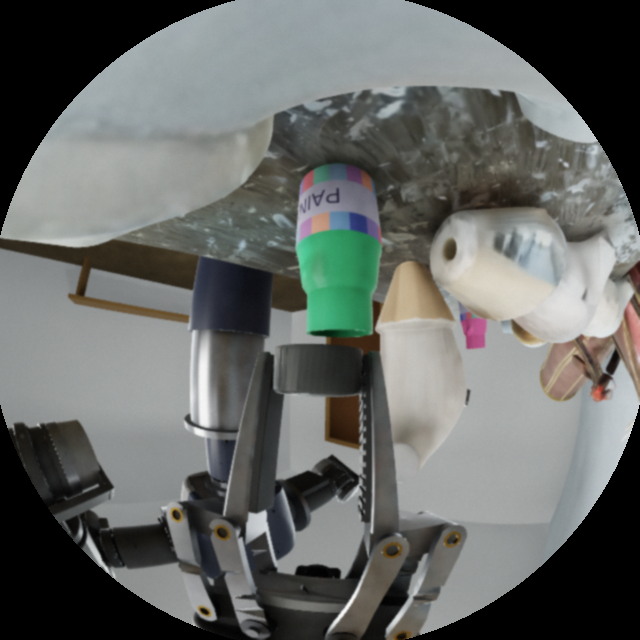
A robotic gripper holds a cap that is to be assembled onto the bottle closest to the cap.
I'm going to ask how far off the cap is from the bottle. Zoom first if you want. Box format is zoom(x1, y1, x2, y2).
zoom(240, 260, 430, 450)
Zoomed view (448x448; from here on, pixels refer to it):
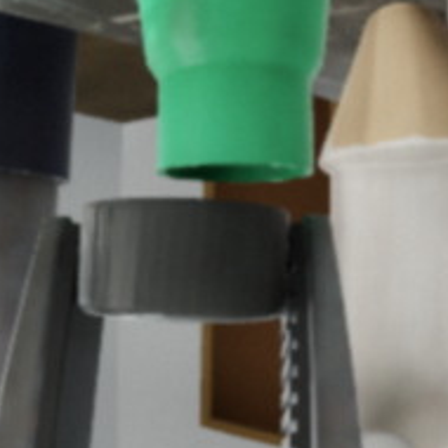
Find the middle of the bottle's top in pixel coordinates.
(235, 174)
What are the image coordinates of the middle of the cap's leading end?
(185, 213)
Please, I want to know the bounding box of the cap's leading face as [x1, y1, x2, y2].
[81, 197, 289, 224]
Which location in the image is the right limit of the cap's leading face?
(288, 214)
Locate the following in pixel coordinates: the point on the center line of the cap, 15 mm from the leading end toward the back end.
(183, 300)
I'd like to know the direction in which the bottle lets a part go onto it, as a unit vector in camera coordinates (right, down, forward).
[0.01, -0.98, 0.18]
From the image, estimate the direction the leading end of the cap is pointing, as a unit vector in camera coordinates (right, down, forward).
[0.03, -0.97, 0.25]
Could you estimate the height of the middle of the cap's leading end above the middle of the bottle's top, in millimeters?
7.2 mm
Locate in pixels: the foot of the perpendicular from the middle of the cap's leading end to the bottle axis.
(235, 214)
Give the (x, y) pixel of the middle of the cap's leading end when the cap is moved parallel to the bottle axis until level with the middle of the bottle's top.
(186, 171)
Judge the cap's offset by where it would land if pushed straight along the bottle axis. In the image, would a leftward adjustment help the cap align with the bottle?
No
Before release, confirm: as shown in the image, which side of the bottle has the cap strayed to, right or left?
Left
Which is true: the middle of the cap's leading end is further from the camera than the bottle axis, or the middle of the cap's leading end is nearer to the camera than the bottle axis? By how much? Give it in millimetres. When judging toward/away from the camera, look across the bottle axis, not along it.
Unclear from this view: somewhere between 10.0 mm nearer and 4.0 mm further. A closer look or another angle would help.
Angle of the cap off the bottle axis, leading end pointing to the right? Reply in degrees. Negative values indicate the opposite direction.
1
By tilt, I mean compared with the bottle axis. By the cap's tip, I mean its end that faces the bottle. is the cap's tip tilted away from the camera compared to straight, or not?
yes
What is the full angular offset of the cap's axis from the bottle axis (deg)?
4 degrees
